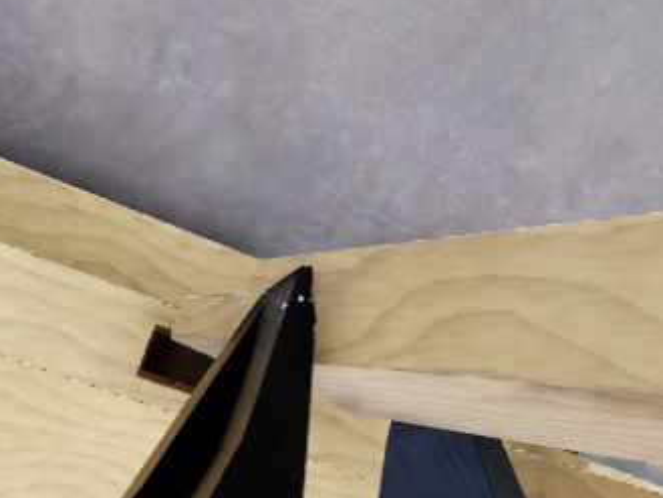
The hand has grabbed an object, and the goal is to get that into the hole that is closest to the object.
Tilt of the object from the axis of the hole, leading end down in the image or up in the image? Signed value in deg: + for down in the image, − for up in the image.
+0.1
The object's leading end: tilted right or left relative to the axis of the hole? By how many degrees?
left, 16.1 degrees
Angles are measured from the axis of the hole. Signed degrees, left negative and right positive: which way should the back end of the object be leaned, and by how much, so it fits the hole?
-16.1°
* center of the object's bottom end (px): (218, 335)
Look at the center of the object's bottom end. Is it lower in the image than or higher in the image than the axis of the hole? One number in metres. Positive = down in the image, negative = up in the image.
-0.0073
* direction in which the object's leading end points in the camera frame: [-0.55, 0.09, 0.83]
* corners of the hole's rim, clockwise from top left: (156, 325), (253, 360), (236, 409), (137, 375)
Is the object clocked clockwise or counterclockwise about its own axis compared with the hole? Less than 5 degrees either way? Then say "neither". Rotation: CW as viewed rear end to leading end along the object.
neither
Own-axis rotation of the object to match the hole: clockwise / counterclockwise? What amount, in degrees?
counterclockwise, 2.6 degrees
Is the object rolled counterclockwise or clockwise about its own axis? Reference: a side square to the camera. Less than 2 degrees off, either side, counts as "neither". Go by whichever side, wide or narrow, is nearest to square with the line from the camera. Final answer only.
clockwise
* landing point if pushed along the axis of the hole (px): (214, 334)
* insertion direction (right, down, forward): [-0.30, 0.10, 0.95]
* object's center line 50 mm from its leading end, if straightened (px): (275, 342)
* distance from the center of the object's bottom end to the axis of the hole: 0.0082 m
